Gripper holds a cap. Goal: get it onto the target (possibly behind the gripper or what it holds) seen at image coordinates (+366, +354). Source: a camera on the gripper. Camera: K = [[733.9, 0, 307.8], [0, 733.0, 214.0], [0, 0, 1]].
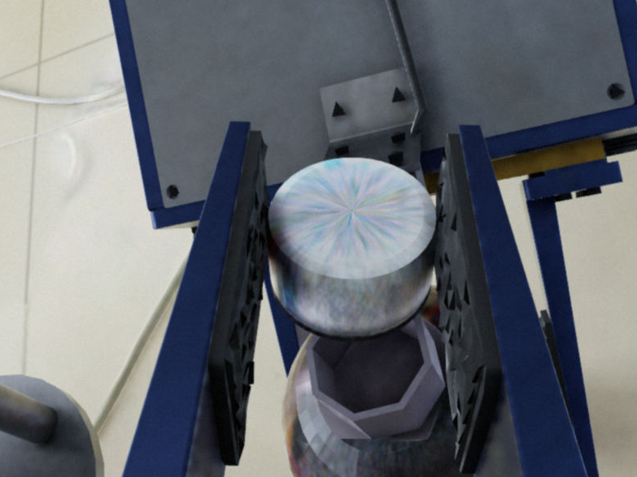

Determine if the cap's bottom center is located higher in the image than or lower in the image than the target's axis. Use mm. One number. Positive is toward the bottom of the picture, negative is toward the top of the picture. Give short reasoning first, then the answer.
Bottom at (350, 274), target at (366, 354)
Gap along the axis ≈ 9.8 mm
Pushed straight on, it lands at (363, 293)
Its miss has a component of 61.3 px toward the top of the picture
Scale that way ≈ 4.54 px/mm
Offset = 61.3 / 4.54 = 13.5 mm
So: -13.5
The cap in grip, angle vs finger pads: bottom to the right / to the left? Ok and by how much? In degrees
1° right
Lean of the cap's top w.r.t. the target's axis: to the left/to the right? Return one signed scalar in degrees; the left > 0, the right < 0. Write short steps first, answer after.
Bottom at (350, 274)
10 mm back along its center line: (350, 240)
If it were straight, that would be at (336, 251)
The difference has a component of 14.2 px to the right
At about 5.15 px/mm, that's 14.2 / 5.15 = 2.8 mm
Its top leans asin(2.8 / 10) = 16° that way, so its bottom points to the left
So: -16
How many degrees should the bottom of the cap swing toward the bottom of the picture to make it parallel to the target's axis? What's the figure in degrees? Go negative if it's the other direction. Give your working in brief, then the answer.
Bottom at (350, 274)
10 mm back along its center line: (350, 240)
If it were straight, that would be at (336, 251)
The difference has a component of 10.0 px toward the top of the picture
At about 4.65 px/mm, that's 10.0 / 4.65 = 2.2 mm
Its top leans asin(2.2 / 10) = 13° that way, so its bottom points toward the bottom of the picture
So: -13
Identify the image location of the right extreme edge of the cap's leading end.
(431, 276)
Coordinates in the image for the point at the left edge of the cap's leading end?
(271, 271)
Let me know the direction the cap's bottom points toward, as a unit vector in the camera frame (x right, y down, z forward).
[0.04, 0.69, 0.73]
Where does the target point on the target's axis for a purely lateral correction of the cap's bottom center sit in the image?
(352, 337)
